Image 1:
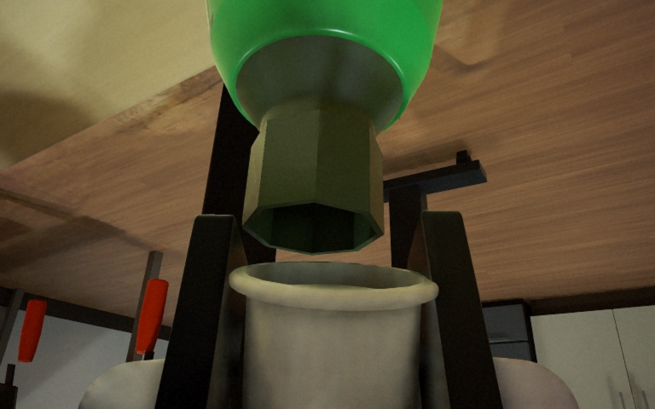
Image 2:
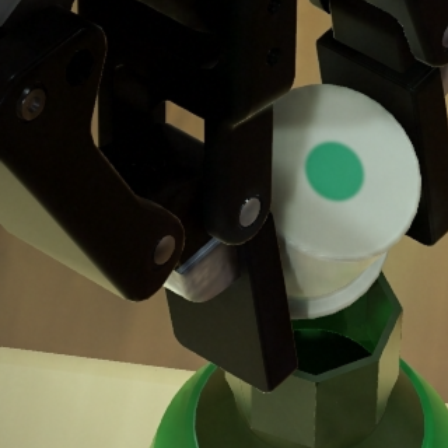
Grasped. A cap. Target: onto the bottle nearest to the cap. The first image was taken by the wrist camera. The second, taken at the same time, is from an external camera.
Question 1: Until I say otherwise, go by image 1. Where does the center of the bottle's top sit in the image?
(313, 231)
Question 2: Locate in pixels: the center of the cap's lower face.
(334, 273)
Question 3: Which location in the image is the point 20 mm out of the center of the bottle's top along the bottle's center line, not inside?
(308, 329)
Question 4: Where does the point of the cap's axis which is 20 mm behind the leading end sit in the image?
(329, 388)
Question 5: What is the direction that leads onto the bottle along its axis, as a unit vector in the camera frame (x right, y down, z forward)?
[0.03, -0.90, 0.44]
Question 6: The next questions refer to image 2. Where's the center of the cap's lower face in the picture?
(285, 215)
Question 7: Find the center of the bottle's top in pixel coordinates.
(314, 309)
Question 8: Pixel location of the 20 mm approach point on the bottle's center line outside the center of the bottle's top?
(316, 238)
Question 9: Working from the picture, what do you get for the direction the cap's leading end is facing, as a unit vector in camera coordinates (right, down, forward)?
[-0.39, 0.29, 0.87]
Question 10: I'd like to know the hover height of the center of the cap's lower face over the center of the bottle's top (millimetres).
12 mm
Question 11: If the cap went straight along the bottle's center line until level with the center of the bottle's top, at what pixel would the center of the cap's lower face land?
(285, 259)
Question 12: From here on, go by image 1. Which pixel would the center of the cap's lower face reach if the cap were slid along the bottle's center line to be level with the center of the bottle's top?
(336, 210)
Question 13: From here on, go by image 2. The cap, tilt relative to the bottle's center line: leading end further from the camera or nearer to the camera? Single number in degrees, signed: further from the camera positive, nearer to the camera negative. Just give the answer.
18
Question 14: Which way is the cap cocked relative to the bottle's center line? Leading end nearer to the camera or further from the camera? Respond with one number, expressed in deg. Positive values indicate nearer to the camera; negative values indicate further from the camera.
-18
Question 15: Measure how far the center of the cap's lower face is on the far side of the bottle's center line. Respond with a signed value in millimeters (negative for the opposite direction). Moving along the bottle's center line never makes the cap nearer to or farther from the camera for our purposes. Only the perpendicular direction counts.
10
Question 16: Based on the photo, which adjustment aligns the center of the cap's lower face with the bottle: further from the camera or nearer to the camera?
Nearer
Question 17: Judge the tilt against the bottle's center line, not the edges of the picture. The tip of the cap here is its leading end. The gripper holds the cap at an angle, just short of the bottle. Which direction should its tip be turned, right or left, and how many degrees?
Right, 19 degrees
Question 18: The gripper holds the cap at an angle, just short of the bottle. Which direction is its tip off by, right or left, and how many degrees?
Left, 19 degrees
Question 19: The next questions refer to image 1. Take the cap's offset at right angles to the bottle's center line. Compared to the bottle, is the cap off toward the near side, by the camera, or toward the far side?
Toward the near side, 10 mm.
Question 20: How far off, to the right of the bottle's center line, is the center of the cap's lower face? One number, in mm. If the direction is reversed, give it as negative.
4
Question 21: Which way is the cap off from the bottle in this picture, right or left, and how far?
Right, 4 mm
